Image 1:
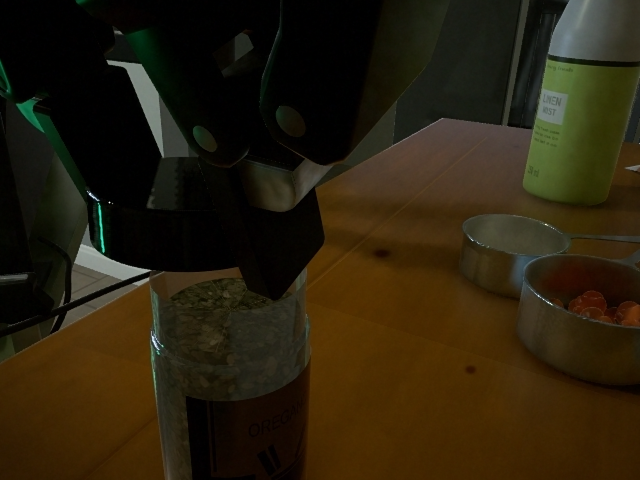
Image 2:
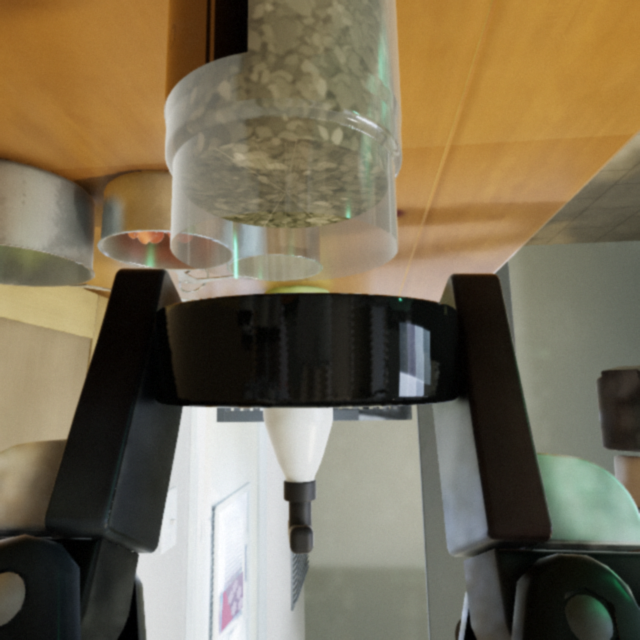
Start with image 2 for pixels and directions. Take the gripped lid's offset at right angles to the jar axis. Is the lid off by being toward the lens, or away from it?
Toward the lens, 8.2 mm.

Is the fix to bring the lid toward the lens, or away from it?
Away from the lens, 8.2 mm.

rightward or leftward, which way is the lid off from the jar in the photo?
rightward

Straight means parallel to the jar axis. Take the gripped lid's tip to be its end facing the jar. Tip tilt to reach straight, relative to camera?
3° away from the camera.

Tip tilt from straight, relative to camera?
3° toward the camera.
